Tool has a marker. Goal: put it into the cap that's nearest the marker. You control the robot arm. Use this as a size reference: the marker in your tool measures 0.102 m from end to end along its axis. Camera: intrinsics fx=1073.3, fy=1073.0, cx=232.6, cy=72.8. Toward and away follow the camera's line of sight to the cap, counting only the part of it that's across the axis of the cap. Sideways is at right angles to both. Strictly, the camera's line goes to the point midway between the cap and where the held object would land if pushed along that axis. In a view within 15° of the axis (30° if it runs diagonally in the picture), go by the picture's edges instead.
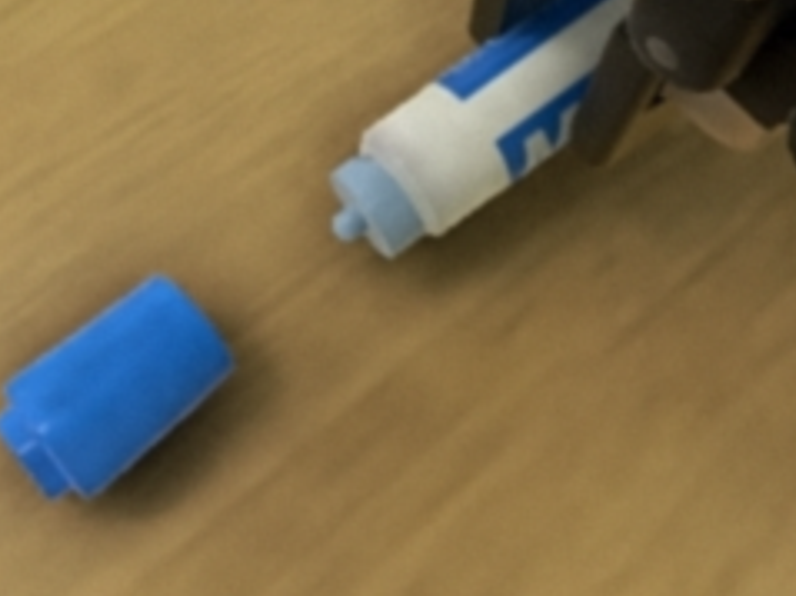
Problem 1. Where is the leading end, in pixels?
(335, 234)

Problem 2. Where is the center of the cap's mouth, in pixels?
(194, 321)

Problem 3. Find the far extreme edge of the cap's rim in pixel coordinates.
(187, 328)

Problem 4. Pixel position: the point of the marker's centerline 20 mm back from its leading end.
(453, 148)

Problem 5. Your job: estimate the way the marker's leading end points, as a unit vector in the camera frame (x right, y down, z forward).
[-0.82, 0.56, -0.14]

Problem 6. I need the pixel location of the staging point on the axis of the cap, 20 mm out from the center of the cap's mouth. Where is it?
(305, 225)

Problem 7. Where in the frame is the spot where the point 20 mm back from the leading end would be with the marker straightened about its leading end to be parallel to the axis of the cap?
(437, 144)

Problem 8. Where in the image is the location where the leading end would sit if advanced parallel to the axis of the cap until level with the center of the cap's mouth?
(214, 340)

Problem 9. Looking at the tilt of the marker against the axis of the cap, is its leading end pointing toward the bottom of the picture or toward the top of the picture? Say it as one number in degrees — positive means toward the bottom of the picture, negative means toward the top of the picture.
-5

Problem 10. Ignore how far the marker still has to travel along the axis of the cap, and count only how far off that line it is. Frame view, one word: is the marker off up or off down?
down

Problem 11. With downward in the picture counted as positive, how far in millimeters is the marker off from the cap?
+3.4 mm

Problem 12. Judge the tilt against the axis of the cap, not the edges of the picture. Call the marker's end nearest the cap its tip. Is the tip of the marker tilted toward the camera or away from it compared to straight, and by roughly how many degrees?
Away from the camera, 11°

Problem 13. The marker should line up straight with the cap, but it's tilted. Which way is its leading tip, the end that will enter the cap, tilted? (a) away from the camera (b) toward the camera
a

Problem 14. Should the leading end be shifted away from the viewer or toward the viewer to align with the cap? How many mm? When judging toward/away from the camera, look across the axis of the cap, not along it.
Can't tell exactly from this view: somewhere between 0.0 mm and 11.0 mm away. A closer look or another angle would help.
